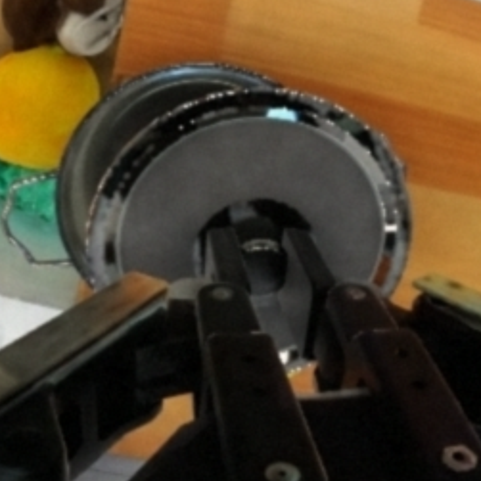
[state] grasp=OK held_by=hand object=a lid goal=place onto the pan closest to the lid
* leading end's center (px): [253, 249]
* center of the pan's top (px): [201, 212]
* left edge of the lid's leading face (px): [90, 268]
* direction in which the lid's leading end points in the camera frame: [-0.05, -0.34, 0.94]
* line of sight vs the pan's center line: 23.2 deg
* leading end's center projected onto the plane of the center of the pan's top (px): [247, 218]
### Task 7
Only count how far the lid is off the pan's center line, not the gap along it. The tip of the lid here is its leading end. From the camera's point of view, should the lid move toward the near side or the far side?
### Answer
Toward the near side.
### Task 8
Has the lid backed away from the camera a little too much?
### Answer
Yes
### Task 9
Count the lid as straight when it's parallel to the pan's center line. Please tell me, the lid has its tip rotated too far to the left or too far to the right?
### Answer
Too far to the left.
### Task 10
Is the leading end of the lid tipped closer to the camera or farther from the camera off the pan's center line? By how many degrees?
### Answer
closer, 1.9 deg
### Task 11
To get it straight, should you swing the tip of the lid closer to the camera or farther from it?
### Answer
farther
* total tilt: 3.6 deg
